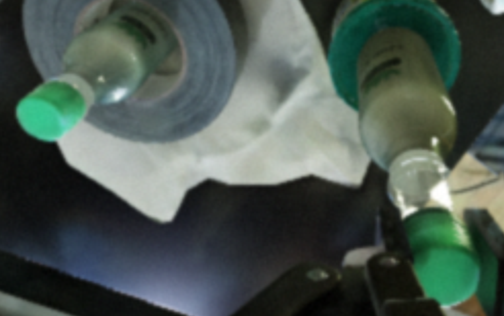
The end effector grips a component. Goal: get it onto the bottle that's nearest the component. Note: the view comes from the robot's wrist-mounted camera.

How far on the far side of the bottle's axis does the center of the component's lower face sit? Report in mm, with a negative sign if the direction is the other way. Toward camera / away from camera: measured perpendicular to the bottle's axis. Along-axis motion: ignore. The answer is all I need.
0.0

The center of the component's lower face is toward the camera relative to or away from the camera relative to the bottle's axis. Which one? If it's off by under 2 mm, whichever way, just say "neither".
neither

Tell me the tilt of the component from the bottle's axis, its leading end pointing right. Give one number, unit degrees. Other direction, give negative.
-2

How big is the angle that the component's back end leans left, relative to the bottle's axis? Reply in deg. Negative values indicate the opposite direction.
-2
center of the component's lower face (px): [430, 237]
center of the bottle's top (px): [426, 218]
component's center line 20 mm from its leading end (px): [441, 276]
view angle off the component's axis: 38°
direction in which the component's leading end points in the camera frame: [0.06, -0.43, 0.90]
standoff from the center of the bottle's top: 10.1 mm
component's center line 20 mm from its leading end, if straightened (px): [439, 281]
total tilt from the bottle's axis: 5°
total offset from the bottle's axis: 0.1 mm
